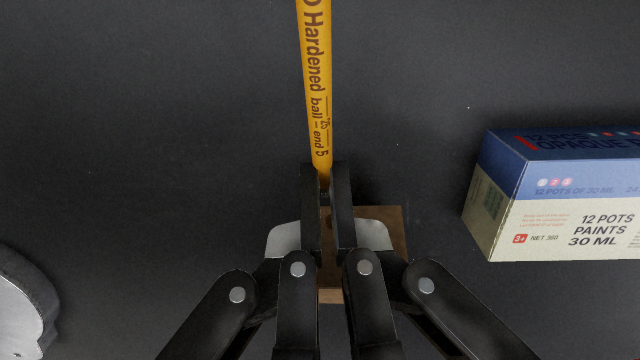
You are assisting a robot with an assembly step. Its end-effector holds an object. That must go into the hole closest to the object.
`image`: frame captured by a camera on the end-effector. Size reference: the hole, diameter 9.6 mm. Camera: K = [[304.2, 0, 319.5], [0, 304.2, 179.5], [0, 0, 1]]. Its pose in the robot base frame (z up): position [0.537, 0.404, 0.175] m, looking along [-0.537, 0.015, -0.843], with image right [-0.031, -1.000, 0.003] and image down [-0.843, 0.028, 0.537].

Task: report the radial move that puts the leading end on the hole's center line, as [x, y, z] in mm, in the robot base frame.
[0.9, -2.1, -1.6]
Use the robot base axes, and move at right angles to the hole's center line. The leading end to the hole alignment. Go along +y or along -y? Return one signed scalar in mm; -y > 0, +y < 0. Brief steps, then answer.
Move right ≈ 2.3 mm, along [0.11, -0.99, -0.07]
Move farther from the camera ≈ 1.6 mm, along [0.41, 0.11, -0.91]
y: 2.3 × -0.99 + 1.6 × 0.11 = -2.1 mm
=> 2.1
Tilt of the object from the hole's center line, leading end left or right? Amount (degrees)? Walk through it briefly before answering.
Leading end at (324, 194)
50 mm back along its center line: (319, 116)
If it were straight, that would be at (310, 116)
The difference has a component of 8.6 px right
At about 3.17 px/mm, that's 8.6 / 3.17 = 2.7 mm
Its back end leans asin(2.7 / 50) = 3° that way, so its leading end points left
=> Left, 3°
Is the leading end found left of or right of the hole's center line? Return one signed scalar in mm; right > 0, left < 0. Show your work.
Leading end at (324, 194), hole at (333, 221)
Gap along the axis ≈ 32.5 mm
Pushed straight in, it lands at (329, 224)
Its miss has a component of 4.2 px left
Scale that way ≈ 1.84 px/mm
Offset = 4.2 / 1.84 = 2.3 mm
=> -2.3
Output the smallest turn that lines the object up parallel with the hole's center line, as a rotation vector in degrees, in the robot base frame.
[-1, 0, 3]
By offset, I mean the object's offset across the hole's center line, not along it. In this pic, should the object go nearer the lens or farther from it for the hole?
Farther
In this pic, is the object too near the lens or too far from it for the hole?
Too near
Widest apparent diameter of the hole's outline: 17 px
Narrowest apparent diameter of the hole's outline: 16 px
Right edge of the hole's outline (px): (341, 220)
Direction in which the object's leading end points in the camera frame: [0.04, 0.54, 0.84]
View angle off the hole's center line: 25°
